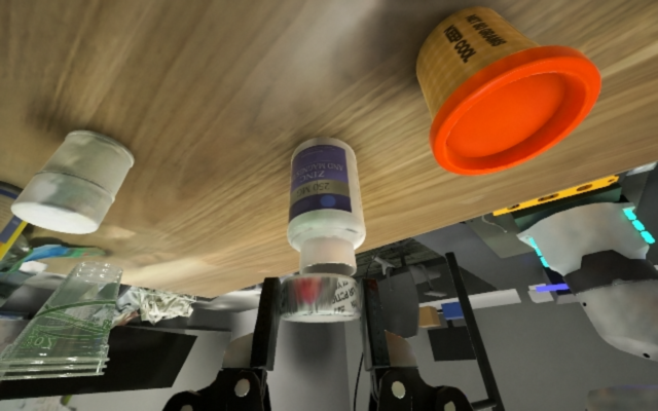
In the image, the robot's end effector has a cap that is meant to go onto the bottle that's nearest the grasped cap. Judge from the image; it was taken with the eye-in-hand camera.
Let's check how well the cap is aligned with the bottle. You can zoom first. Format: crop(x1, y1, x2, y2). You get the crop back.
crop(240, 200, 390, 350)
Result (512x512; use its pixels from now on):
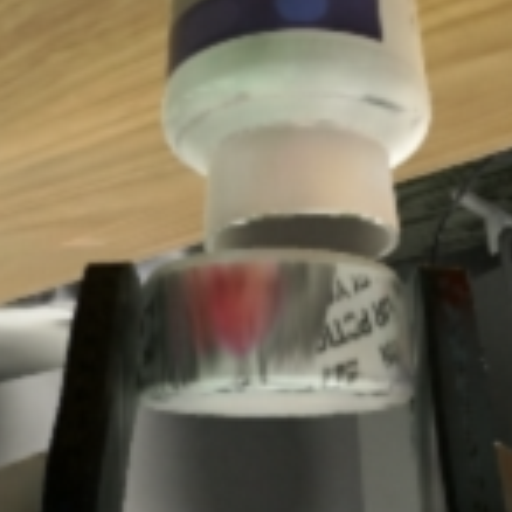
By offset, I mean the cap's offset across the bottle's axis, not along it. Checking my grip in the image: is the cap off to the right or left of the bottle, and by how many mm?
Left, 5 mm
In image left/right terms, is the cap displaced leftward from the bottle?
Yes
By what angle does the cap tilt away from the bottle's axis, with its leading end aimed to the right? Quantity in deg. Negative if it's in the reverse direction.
1
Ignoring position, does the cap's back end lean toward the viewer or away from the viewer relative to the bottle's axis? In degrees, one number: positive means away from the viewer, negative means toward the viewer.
4
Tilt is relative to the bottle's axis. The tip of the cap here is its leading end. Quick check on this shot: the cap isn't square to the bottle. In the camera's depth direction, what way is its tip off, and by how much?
Toward the camera, 4°
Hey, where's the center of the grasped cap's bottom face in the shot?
(272, 276)
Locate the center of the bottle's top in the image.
(301, 245)
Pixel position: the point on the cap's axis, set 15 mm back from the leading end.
(272, 383)
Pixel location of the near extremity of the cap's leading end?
(268, 245)
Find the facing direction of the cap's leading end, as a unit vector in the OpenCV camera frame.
[-0.02, -0.87, 0.49]
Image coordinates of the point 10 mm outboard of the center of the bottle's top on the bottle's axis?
(304, 311)
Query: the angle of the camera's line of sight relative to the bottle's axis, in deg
72°
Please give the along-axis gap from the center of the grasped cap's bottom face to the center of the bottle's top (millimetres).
5 mm
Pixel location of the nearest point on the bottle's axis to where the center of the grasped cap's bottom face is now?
(303, 278)
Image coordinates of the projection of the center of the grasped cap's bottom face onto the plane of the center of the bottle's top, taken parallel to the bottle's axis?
(271, 243)
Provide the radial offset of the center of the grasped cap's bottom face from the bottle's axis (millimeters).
5 mm
